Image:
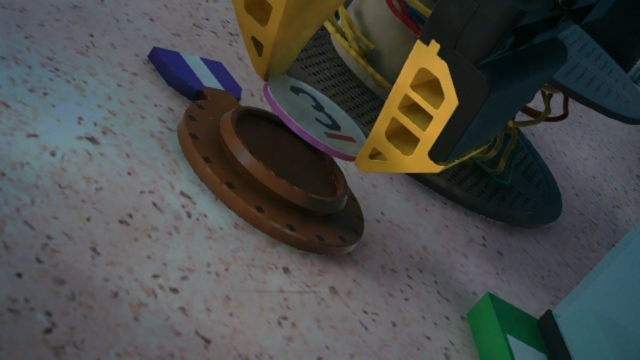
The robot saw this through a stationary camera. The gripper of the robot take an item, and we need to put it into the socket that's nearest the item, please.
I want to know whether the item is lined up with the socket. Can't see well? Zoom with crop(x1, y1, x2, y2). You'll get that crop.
crop(200, 30, 410, 240)
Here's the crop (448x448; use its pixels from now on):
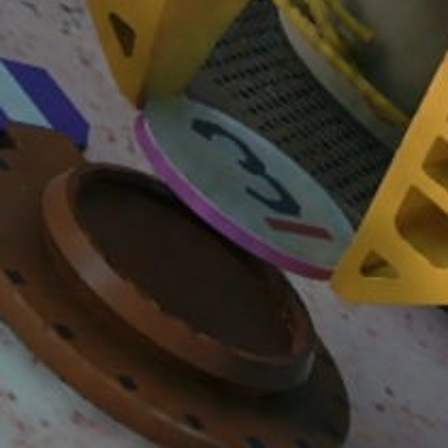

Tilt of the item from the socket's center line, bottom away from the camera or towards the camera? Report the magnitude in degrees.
1.1° towards

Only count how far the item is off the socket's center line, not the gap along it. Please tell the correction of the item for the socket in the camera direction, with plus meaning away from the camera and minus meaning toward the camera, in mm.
-2.3 mm

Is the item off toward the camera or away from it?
away

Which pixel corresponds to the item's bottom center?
(241, 195)

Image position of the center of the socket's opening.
(193, 261)

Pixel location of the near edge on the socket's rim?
(160, 305)

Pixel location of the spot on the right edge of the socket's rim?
(303, 344)

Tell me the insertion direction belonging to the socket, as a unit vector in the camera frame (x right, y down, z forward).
[-0.57, 0.73, 0.38]

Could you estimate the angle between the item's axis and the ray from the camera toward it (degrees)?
71.1

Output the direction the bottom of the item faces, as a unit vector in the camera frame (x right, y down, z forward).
[-0.57, 0.73, 0.36]

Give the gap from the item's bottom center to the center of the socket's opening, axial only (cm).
1.25

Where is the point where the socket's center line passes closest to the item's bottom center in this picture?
(239, 200)

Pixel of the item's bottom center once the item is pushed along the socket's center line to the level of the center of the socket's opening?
(196, 256)

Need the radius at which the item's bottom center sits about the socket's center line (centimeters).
0.23
